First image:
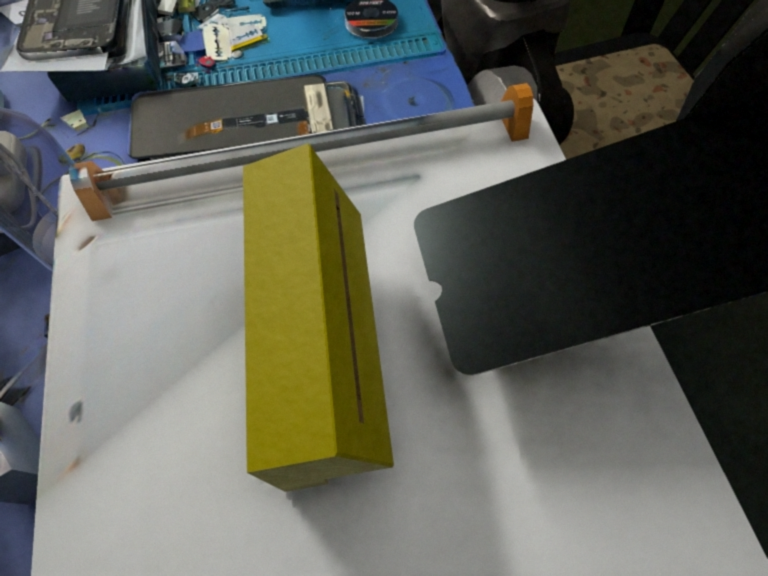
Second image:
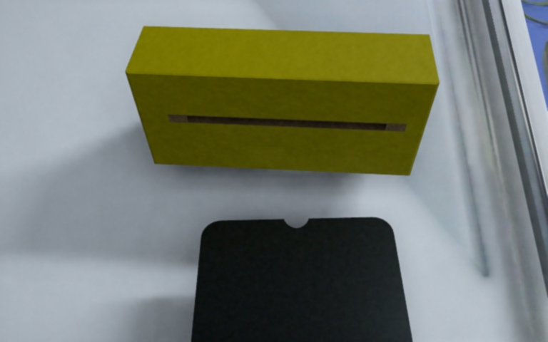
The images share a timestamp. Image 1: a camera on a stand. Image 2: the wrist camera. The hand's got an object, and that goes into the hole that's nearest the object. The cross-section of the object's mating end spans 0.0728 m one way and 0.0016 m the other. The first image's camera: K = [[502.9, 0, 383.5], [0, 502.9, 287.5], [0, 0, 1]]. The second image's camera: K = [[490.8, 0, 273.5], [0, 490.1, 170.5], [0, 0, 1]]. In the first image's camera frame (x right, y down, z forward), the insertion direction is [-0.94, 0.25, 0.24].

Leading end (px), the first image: [431, 291]
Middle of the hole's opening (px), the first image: [347, 294]
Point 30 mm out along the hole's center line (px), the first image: [429, 272]
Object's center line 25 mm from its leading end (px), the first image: [493, 271]
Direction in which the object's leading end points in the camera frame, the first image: [-0.94, 0.31, 0.17]
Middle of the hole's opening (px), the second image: [285, 122]
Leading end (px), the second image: [296, 219]
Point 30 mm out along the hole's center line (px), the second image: [280, 186]
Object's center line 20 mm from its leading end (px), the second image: [298, 266]
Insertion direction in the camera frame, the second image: [0.07, -0.77, 0.63]
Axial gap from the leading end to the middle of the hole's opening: 24.8 mm
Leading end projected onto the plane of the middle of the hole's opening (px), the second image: [298, 170]
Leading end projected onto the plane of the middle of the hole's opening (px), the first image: [372, 306]
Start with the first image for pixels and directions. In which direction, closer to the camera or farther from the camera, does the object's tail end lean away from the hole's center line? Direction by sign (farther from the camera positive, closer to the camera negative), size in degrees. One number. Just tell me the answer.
3.9
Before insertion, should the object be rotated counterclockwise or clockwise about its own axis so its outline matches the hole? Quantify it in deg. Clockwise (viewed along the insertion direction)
1.1 degrees clockwise
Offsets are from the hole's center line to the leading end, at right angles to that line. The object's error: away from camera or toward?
Away from the camera.
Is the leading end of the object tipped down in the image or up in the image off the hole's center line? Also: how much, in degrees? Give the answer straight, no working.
3.1 degrees down
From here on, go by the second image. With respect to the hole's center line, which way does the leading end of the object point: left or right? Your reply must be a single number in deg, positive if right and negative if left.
-4.5
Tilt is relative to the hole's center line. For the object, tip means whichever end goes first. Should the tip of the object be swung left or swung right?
It should be swung right.
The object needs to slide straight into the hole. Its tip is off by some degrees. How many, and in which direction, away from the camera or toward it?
2.1 degrees, toward the camera.
